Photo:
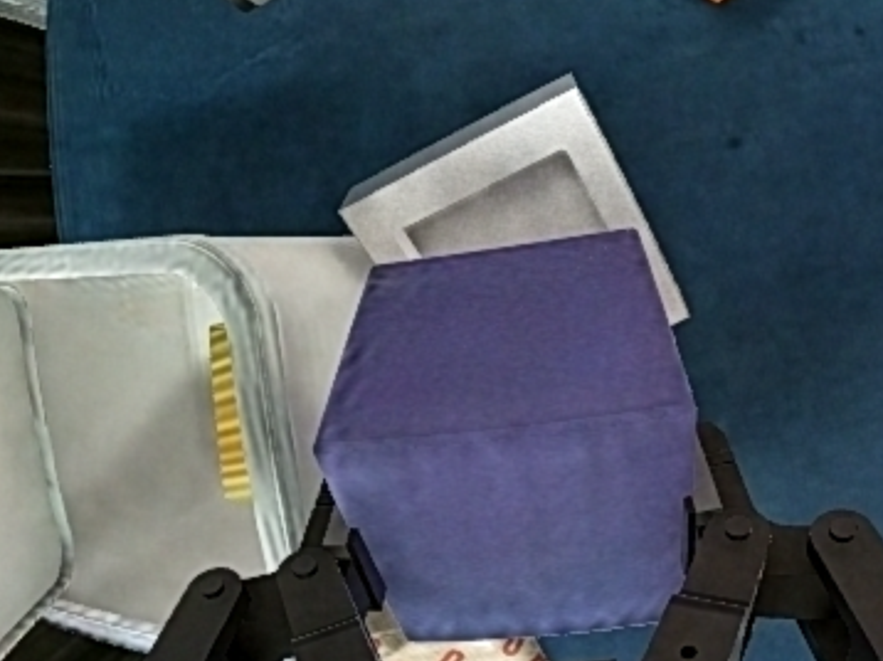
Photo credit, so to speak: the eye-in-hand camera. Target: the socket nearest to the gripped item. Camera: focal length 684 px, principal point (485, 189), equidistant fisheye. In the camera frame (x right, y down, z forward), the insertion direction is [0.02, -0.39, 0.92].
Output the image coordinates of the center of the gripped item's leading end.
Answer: (523, 355)

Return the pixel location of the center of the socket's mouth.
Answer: (523, 270)

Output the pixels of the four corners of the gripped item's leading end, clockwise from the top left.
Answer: (372, 261), (637, 224), (649, 428), (430, 454)

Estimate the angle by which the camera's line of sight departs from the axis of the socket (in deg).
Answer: 29.8

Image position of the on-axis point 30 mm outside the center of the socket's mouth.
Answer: (525, 314)

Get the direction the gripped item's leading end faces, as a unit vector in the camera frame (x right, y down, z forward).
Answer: [0.03, -0.40, 0.92]

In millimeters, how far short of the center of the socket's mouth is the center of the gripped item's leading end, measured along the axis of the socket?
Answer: 68.7 mm

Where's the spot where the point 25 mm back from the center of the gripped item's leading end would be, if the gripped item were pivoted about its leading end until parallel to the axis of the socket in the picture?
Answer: (525, 413)

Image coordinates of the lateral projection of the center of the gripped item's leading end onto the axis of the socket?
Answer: (529, 386)

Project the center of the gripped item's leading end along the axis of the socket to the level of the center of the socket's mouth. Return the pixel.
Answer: (518, 243)

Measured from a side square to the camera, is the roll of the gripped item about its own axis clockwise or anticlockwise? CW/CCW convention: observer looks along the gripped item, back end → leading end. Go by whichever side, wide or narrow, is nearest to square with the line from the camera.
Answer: anticlockwise

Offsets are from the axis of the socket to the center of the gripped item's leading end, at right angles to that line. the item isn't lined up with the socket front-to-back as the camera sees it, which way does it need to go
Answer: back, away from the camera

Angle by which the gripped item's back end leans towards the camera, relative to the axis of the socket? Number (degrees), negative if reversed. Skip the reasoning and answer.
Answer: -0.7

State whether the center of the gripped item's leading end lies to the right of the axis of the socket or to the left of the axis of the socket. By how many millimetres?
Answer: 1.4 mm left

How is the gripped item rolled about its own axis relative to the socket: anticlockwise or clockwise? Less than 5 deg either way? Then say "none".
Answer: clockwise

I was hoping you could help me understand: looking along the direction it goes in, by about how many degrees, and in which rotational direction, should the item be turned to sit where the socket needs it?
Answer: 19.2° counterclockwise

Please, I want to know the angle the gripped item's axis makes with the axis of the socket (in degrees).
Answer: 0.9
